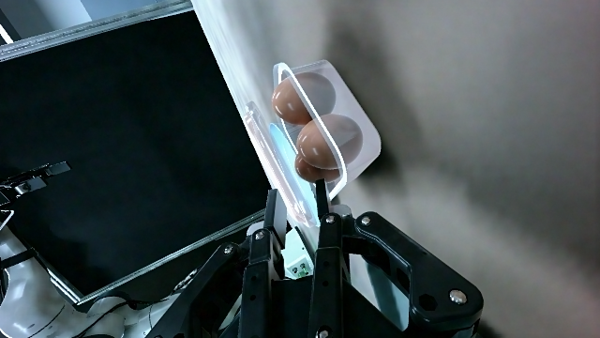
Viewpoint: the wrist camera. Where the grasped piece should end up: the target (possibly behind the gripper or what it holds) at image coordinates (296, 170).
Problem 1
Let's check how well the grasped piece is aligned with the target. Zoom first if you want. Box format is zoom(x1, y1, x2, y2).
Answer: zoom(170, 40, 360, 230)
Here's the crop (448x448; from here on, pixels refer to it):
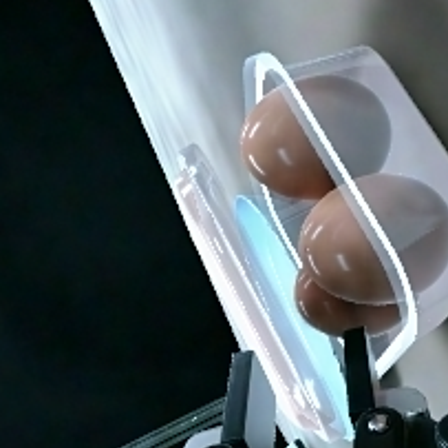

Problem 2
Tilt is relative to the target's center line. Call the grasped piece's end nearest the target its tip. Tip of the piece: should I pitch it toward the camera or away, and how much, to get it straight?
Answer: Away, 3°

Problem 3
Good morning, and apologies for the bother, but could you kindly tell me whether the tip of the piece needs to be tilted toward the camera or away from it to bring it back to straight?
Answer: Away

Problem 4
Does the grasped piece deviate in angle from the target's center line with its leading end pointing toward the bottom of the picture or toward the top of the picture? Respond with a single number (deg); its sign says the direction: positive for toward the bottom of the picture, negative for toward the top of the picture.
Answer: -3

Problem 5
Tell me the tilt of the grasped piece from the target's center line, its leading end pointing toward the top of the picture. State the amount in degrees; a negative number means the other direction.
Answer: 3

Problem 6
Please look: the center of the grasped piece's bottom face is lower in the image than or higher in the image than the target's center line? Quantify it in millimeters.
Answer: 7.7 mm higher

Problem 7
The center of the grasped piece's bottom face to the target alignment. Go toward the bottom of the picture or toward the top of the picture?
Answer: Down

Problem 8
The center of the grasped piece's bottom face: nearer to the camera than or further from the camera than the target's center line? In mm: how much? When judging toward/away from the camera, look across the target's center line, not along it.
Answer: Hard to tell from this view: probably between 7.0 mm nearer and 11.0 mm further. A closer look or another angle would help.

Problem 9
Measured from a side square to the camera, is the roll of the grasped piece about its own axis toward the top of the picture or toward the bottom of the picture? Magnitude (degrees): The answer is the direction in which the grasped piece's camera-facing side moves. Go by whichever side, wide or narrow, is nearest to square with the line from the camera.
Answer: 6° up

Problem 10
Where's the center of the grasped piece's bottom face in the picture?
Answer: [265, 300]

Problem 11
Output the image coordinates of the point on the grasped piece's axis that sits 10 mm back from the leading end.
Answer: [241, 313]

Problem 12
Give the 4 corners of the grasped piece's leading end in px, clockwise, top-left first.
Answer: [186, 116], [359, 444], [314, 416], [210, 216]

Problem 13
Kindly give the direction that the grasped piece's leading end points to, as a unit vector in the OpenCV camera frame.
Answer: [0.88, -0.46, 0.15]

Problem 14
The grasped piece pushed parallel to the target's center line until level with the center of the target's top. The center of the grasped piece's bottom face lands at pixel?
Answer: [289, 289]

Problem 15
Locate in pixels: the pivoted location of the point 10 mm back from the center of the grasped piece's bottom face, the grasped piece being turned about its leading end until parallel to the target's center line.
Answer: [240, 312]
